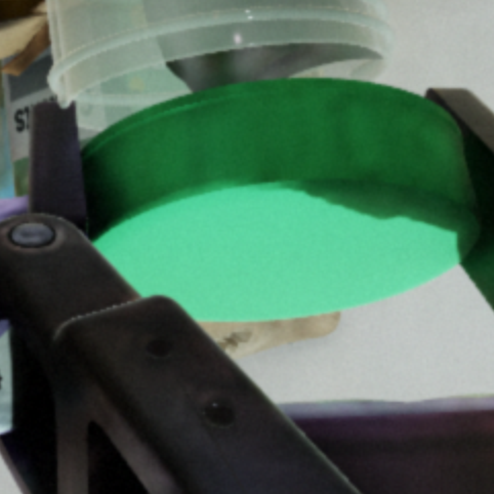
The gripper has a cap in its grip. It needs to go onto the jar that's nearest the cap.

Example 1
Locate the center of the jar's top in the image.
(224, 92)

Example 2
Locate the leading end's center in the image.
(261, 173)

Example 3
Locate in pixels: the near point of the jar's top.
(213, 50)

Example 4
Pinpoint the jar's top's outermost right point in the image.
(393, 65)

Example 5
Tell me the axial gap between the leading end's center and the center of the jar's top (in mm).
12.5 mm

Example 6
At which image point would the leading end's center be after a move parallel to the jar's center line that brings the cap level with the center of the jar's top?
(245, 93)

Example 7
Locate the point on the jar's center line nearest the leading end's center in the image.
(239, 173)

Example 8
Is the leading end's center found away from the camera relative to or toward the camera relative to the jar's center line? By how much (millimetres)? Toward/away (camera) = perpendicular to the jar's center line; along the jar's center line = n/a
Away, 3.0 mm

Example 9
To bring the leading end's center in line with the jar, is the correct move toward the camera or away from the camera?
Toward

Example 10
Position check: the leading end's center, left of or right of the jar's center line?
Right

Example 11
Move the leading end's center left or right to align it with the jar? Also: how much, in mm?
Left, 3.3 mm

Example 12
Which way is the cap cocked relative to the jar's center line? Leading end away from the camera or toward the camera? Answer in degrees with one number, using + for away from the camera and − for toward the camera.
15

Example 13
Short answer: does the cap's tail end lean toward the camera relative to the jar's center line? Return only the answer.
Yes
